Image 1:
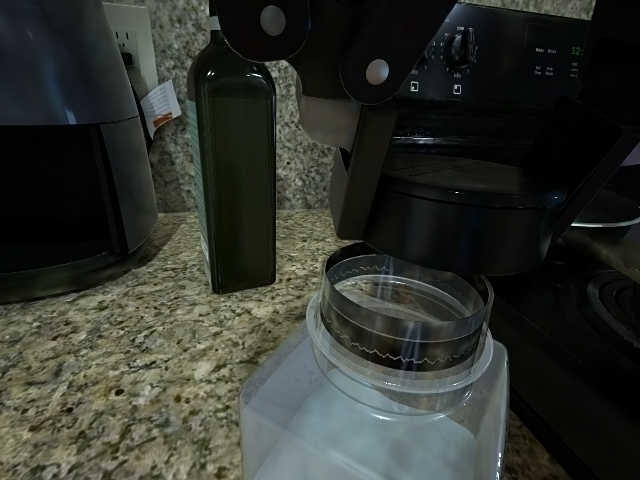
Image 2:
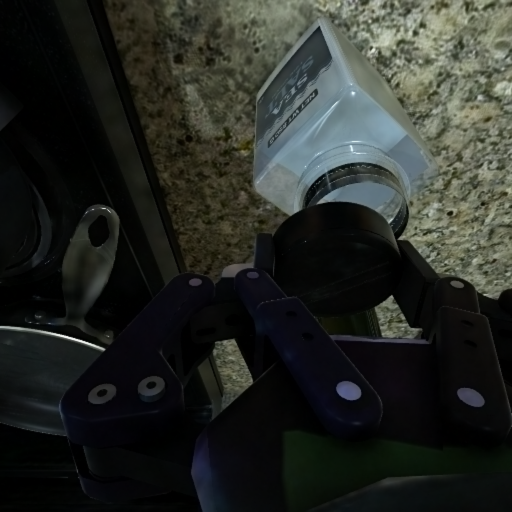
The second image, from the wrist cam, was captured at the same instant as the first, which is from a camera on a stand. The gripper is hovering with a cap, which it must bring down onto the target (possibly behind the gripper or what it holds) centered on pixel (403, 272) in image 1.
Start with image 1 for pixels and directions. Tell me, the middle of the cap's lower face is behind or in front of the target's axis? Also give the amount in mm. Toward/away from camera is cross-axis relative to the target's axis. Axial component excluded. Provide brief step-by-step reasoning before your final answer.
Image 1: leading end at (439, 232), target at (403, 272)
Image 2: leading end at (330, 248), target at (356, 224)
Let g be the gap along the axis, d the offset away from image 1's camera, and s the offset to the right in image 1
s ≈ 7.8 mm
In image 1 it looks 13.9 mm out along the axis: 0.89 g + 0.46 d - 0.02 s = 13.9
In image 2 it looks -13.8 mm across the axis (right is positive): -0.78 d - 0.63 s = -13.8
Solving: g = 9.9 mm, d = 11.4 mm
=> Behind, 11.4 mm

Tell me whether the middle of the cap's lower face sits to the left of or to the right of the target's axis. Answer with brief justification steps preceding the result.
Leading end at (439, 232), target at (403, 272)
Gap along the axis ≈ 9.9 mm
Pushed straight on, it lands at (433, 261)
Its miss has a component of 26.9 px to the right
Scale that way ≈ 3.45 px/mm
Offset = 26.9 / 3.45 = 7.8 mm
=> Right

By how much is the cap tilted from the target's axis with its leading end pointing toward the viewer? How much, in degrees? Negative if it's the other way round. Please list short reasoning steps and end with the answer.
If it were straight, the cap would be seen about 70° from end-on
It's seen about 71° from end-on
Its rear end leans 71 - 70 = 1° away from the viewer, so its leading end points toward the viewer
=> 1
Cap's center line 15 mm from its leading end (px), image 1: (450, 183)
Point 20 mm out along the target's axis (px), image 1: (415, 207)
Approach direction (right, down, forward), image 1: [-0.06, 0.91, 0.41]
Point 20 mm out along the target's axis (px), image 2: (365, 255)
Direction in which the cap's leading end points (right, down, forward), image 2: [0.03, -0.72, 0.69]
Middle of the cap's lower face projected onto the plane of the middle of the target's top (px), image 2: (327, 234)
